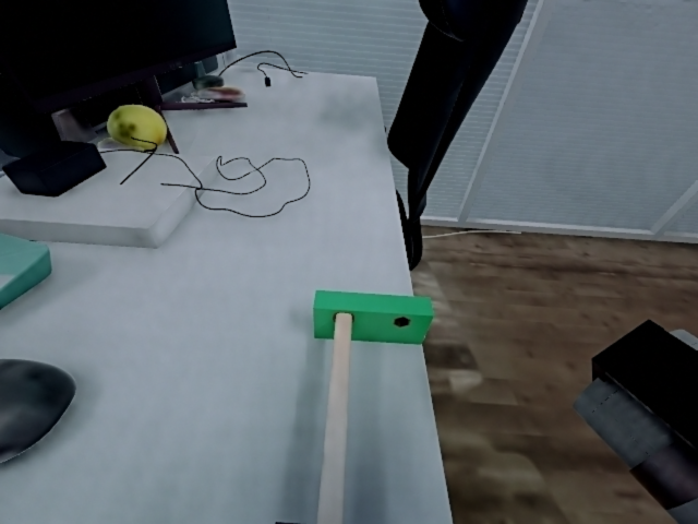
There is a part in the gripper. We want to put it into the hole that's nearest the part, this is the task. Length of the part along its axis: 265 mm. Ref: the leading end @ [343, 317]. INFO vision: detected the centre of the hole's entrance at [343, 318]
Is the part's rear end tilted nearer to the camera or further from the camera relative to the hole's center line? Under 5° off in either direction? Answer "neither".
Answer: neither
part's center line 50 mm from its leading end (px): [339, 376]
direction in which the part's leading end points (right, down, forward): [0.04, -0.68, 0.73]
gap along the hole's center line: 1 mm
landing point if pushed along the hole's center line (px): [343, 316]
